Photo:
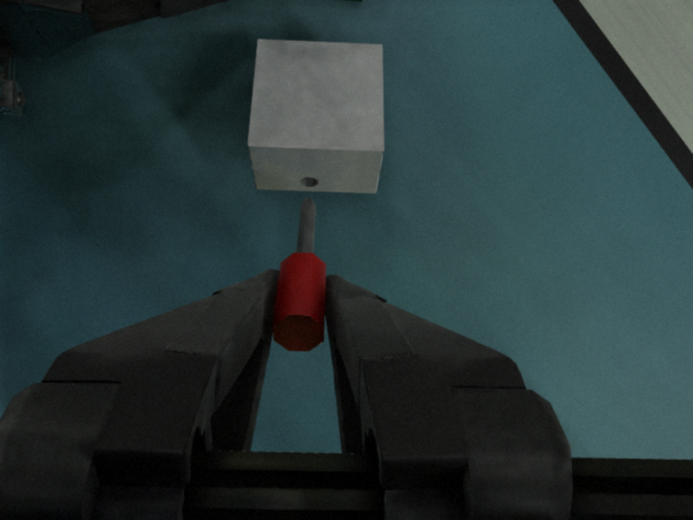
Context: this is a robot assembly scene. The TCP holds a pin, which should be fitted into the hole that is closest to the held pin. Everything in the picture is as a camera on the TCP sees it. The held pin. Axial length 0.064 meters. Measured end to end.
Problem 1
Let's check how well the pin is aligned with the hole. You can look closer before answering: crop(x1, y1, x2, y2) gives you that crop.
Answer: crop(200, 120, 380, 300)
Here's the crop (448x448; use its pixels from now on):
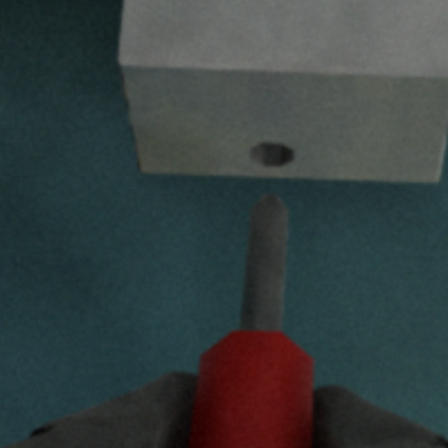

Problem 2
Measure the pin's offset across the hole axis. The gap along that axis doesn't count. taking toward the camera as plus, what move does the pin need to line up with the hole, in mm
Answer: -7 mm

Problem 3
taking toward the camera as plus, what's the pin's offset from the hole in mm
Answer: +7 mm

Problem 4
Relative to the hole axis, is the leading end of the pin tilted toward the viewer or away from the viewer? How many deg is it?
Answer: 29° away

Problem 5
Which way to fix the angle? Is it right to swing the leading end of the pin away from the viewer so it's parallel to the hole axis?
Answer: no

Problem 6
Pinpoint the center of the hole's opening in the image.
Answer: [271, 154]

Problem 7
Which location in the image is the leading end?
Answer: [270, 200]

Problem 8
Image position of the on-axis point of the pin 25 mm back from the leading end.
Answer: [262, 308]

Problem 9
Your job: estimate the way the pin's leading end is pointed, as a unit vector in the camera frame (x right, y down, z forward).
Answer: [-0.01, -0.61, 0.79]

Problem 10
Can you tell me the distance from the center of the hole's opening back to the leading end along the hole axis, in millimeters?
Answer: 11

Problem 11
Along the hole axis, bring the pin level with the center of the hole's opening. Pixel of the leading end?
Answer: [273, 128]

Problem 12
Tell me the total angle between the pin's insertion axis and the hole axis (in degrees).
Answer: 29
